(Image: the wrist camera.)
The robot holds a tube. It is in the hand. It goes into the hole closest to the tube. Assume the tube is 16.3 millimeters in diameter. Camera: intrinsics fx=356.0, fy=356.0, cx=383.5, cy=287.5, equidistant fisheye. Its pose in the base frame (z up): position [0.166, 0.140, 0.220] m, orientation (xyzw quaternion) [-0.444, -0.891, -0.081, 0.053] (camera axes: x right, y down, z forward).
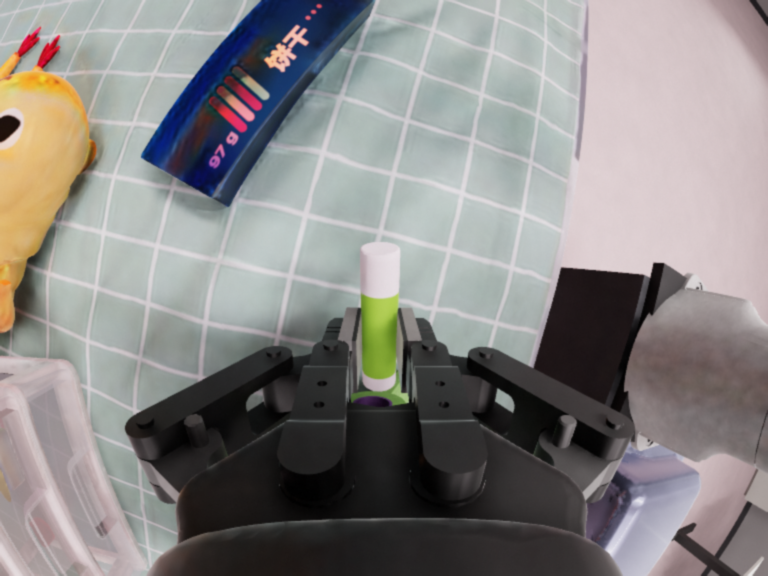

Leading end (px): (379, 381)
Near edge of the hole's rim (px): (372, 411)
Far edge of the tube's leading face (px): (378, 371)
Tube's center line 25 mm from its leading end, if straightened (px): (379, 332)
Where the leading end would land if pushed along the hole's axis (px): (378, 402)
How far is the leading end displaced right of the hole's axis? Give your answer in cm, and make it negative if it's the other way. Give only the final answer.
0.34
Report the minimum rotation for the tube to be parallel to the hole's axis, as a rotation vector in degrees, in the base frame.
[12, -16, -3]
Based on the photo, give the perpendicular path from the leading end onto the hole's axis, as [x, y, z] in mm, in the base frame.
[2.2, -2.8, 1.2]
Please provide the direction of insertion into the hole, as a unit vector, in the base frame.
[0.80, 0.60, 0.00]
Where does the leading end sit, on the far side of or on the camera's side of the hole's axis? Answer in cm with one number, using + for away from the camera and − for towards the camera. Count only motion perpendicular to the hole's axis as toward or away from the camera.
0.17
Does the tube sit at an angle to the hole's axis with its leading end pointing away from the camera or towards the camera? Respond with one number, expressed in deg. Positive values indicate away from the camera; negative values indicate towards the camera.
20.3
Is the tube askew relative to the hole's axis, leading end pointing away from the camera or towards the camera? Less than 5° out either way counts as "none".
Away
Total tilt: 20.3°
